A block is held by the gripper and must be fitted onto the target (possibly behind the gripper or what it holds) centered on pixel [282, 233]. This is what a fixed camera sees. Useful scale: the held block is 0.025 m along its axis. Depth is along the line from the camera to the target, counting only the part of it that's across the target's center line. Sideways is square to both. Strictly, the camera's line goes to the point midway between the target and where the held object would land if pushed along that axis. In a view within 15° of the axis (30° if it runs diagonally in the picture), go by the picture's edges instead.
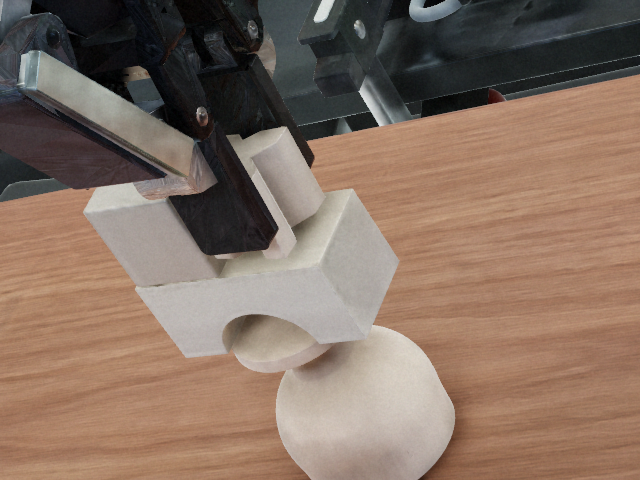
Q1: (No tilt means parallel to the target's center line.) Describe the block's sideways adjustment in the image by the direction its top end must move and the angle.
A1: Left, 3°
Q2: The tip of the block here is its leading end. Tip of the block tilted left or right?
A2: Left
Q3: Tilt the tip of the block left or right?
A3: Right
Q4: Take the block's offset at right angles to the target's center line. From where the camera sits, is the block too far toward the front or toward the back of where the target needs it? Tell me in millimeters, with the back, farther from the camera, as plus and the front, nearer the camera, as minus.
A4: -2 mm
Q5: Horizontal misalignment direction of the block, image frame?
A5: left
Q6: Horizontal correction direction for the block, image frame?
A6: right
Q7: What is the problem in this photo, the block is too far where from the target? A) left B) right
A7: A
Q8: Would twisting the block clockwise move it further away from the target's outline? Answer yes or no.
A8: Yes
